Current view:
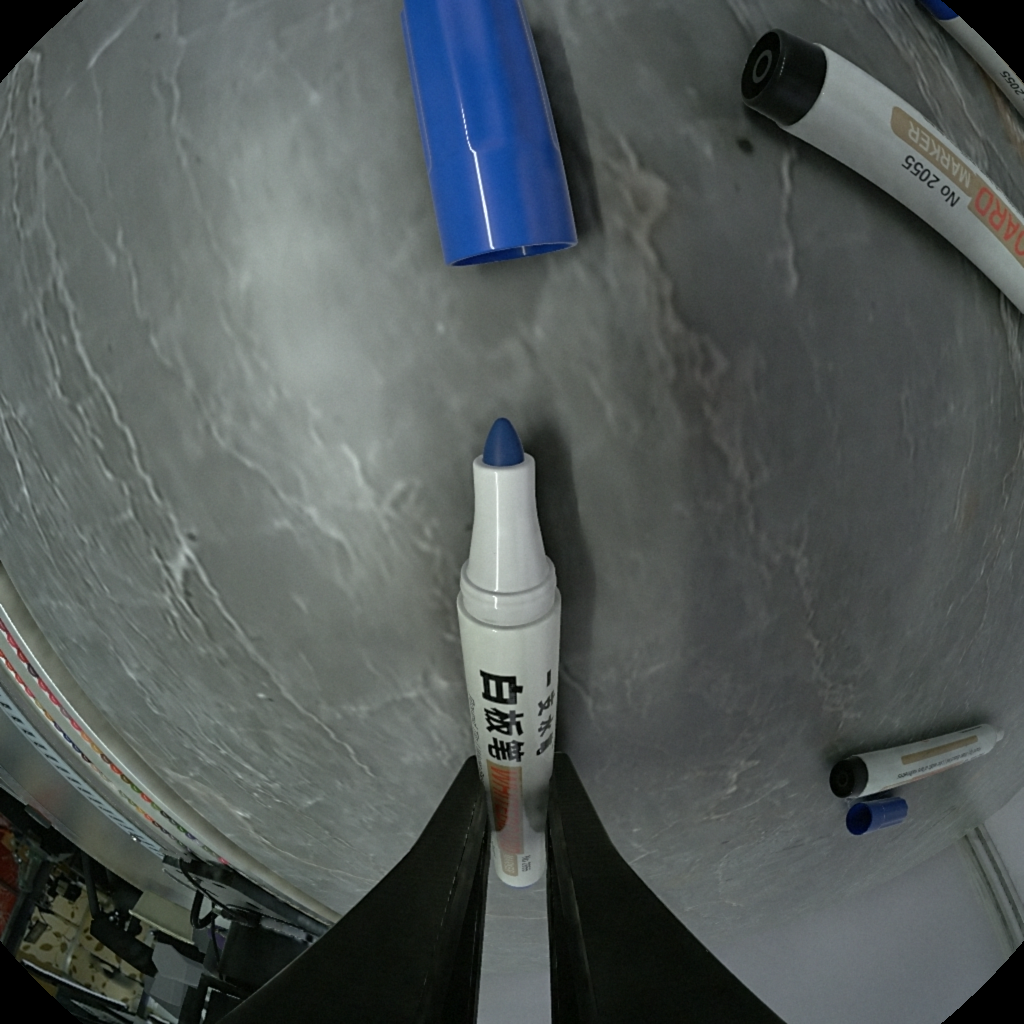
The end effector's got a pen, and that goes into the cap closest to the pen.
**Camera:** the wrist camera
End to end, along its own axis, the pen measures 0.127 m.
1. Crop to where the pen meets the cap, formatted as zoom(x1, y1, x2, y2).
zoom(220, 230, 680, 690)
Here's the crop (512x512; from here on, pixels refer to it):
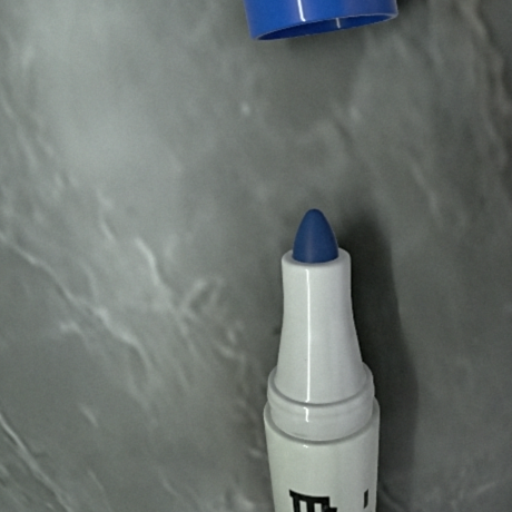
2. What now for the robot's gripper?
Swing the pen's tail end 8° right, pivoting on its leading end. Shift the pen 4 mm right and 2 mm to the far side. Then slide it straight in.
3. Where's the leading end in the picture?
(314, 208)
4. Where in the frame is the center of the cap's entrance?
(324, 26)
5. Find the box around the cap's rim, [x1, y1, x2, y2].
[261, 15, 388, 39]
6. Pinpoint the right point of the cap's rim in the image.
(388, 17)
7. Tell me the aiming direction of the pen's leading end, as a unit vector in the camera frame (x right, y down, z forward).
[-0.03, -0.90, -0.44]
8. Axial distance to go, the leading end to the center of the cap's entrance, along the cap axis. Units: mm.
17 mm
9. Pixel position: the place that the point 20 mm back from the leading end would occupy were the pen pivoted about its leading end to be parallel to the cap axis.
(345, 378)
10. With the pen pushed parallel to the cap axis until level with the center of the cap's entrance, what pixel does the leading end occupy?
(280, 32)
